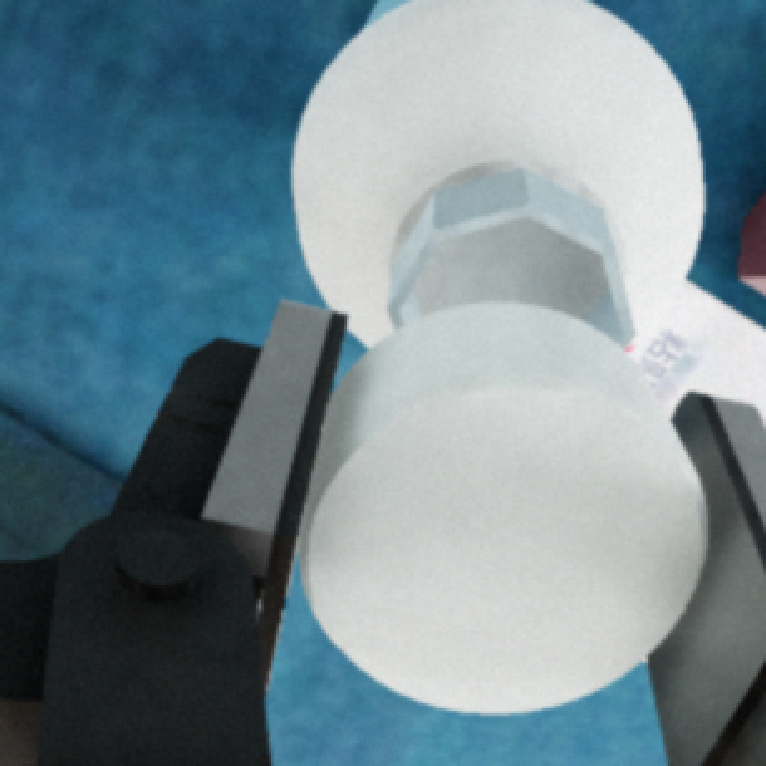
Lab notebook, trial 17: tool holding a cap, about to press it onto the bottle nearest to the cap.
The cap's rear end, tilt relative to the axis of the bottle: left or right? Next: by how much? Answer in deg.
3 degrees right
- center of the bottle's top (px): (512, 322)
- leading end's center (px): (492, 471)

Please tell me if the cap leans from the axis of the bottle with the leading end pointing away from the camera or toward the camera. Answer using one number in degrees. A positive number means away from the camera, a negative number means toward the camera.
6

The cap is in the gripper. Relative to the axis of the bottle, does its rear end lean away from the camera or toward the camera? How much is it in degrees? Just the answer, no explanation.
6 degrees toward
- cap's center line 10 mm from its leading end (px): (500, 524)
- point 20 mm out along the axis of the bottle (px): (520, 409)

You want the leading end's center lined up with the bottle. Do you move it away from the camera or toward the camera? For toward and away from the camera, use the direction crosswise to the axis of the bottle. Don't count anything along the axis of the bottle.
toward
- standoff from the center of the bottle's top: 26.5 mm

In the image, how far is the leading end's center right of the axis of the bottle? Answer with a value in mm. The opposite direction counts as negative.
-3.2
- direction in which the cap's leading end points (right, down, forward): [-0.03, -0.35, 0.93]
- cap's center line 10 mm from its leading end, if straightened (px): (495, 533)
